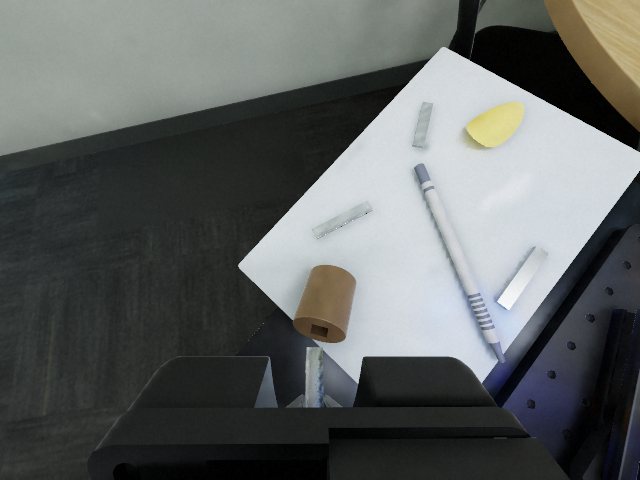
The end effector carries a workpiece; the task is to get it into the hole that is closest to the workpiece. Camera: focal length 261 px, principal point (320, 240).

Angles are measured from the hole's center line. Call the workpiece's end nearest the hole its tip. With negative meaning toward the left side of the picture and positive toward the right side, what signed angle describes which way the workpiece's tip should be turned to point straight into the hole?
+14.6°
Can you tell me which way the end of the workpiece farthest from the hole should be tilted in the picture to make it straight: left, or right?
Left
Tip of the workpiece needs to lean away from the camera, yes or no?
No
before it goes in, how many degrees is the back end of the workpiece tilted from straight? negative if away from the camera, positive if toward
+5.5°
